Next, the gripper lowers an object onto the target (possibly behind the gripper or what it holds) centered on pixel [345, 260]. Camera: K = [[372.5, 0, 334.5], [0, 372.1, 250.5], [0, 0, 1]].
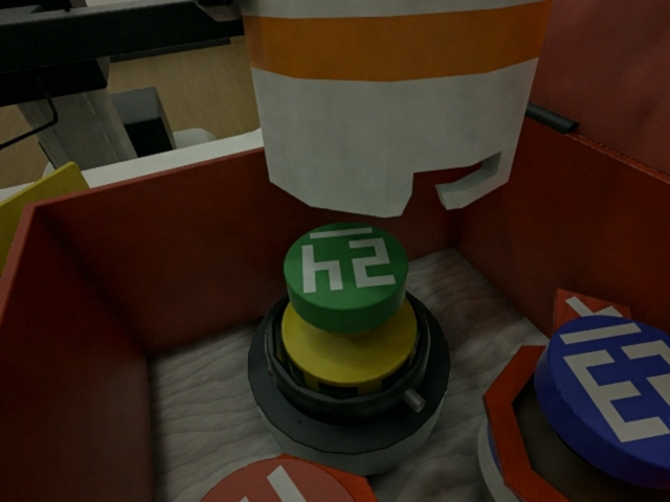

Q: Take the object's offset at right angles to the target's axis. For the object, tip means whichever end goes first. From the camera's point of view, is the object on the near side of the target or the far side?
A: The far side.

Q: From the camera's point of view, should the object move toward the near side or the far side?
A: Toward the near side.

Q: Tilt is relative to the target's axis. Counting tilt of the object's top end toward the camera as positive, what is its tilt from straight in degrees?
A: -6°

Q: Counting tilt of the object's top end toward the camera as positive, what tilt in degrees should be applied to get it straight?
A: 6°

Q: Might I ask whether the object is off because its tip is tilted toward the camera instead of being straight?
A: Yes

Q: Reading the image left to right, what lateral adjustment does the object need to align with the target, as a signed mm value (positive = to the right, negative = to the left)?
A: -10.5 mm

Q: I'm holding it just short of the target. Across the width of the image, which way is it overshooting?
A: To the right.

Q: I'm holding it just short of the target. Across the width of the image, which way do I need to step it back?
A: To the left.
